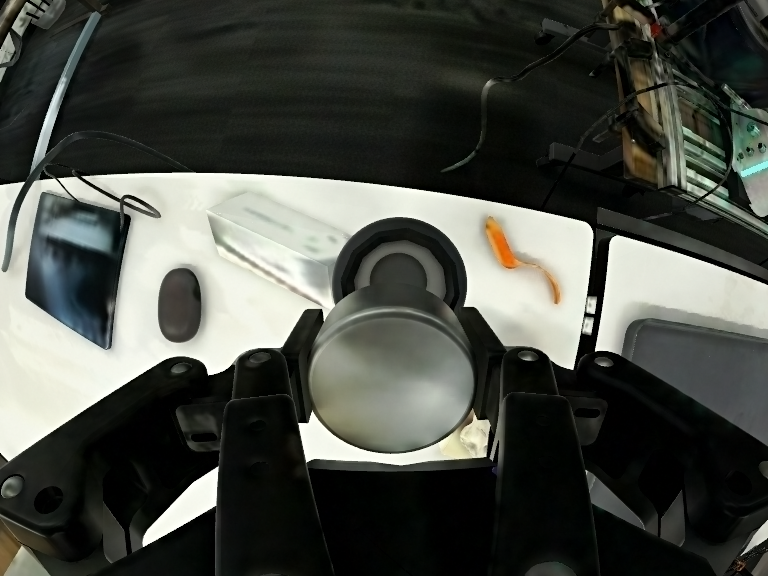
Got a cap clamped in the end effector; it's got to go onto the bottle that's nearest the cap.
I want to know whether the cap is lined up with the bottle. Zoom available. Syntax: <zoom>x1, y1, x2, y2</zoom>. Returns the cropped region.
<zoom>240, 180, 580, 520</zoom>
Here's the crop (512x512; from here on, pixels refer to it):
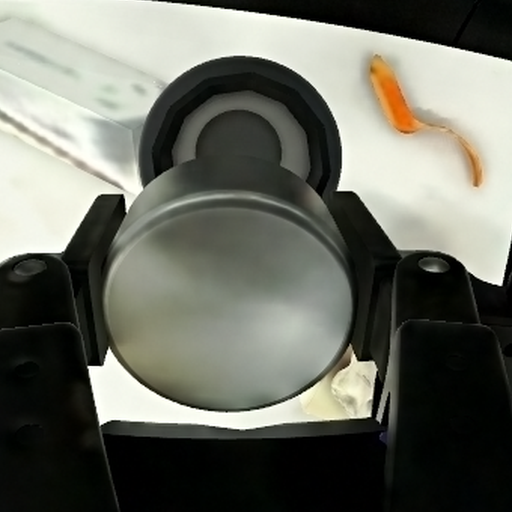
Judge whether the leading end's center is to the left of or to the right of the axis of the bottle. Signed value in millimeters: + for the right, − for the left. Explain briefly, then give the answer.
Leading end at (228,261), bottle at (241,161)
Gap along the axis ≈ 11.2 mm
Pushed straight on, it lands at (228,251)
Its miss has a component of 12.3 px to the left
Scale that way ≈ 4.13 px/mm
Offset = 12.3 / 4.13 = 3.0 mm
Answer: -3.0
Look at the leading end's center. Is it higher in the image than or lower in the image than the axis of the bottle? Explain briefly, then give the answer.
Leading end at (228,261), bottle at (241,161)
Gap along the axis ≈ 11.2 mm
Pushed straight on, it lands at (228,251)
Its miss has a component of 90.1 px toward the bottom of the picture
Scale that way ≈ 4.09 px/mm
Offset = 90.1 / 4.09 = 22.0 mm
Answer: lower
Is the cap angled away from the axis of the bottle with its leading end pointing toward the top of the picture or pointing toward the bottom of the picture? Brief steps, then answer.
Leading end at (228,261)
20 mm back along its center line: (227,309)
If it were straight, that would be at (226,284)
The difference has a component of 25.1 px toward the bottom of the picture
At about 5.07 px/mm, that's 25.1 / 5.07 = 5.0 mm
Its tail end leans asin(5.0 / 20) = 14° that way, so its leading end points toward the top of the picture
Answer: up
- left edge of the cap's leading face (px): (118,259)
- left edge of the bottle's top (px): (151,161)
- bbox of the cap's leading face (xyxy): [118, 153, 338, 350]
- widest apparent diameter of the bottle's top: 180 px
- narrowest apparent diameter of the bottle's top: 175 px
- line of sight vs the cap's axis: 27°
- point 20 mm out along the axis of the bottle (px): (242,164)
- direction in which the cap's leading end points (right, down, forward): [0.03, -0.27, 0.96]
